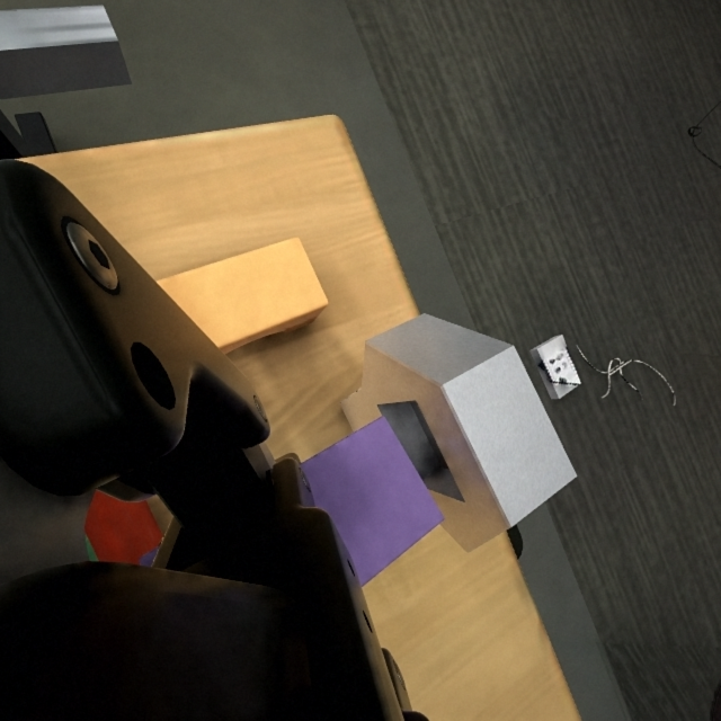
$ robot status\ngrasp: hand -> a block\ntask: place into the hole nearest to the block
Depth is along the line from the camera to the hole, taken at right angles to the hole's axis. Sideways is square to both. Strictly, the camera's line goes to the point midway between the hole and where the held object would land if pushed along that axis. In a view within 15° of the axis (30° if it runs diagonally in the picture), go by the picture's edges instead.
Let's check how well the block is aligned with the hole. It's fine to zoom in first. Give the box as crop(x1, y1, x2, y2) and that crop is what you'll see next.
crop(230, 300, 530, 600)
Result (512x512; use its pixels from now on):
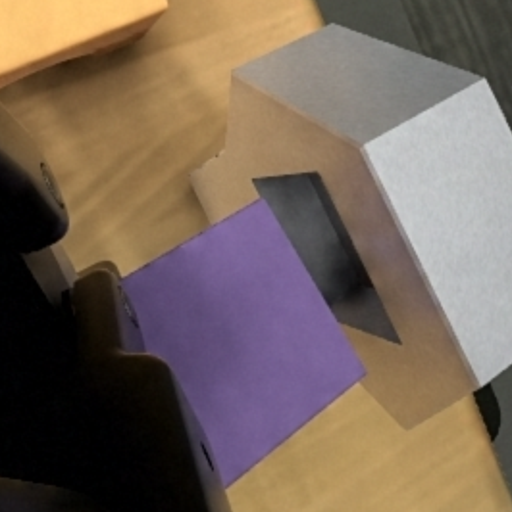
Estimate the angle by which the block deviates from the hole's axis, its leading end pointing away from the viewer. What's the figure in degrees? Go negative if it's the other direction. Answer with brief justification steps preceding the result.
If it were straight, the block would be seen about 74° from end-on
It's seen about 68° from end-on
Its back end leans 74 - 68 = 6° toward the viewer, so its leading end points away from the viewer
Final answer: 6
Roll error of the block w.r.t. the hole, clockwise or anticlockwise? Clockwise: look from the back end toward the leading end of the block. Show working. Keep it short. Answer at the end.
Across its leading end, its midline runs from (230, 216) to (322, 374)
Matched to the hole, that would run from (237, 214) to (313, 372)
So it's rolled about 11° anticlockwise
Final answer: anticlockwise
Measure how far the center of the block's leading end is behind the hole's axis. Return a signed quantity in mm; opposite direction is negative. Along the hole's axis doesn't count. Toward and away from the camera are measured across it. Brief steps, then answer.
Leading end at (275, 293), hole at (317, 251)
Gap along the axis ≈ 14.0 mm
Pushed straight in, it lands at (328, 260)
Its miss has a component of 4.8 px toward the viewer
Scale that way ≈ 1.61 px/mm
Offset = 4.8 / 1.61 = 3.0 mm
Final answer: -3.0
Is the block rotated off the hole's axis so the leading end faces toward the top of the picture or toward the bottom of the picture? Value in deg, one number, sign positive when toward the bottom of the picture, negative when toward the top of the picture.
-2
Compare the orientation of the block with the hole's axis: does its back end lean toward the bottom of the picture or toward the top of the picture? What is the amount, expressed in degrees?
down, 2°
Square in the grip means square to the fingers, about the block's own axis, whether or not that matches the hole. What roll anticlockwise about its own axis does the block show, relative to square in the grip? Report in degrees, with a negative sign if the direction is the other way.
14
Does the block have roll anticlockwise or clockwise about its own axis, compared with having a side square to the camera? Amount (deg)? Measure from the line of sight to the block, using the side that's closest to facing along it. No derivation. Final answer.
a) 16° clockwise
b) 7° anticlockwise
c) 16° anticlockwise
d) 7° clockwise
d
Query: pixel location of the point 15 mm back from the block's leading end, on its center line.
(217, 332)
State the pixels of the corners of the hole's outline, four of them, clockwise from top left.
(250, 178), (318, 171), (403, 346), (316, 314)
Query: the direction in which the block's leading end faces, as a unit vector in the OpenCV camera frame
[0.81, -0.39, 0.45]
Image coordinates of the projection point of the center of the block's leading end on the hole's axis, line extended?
(265, 283)
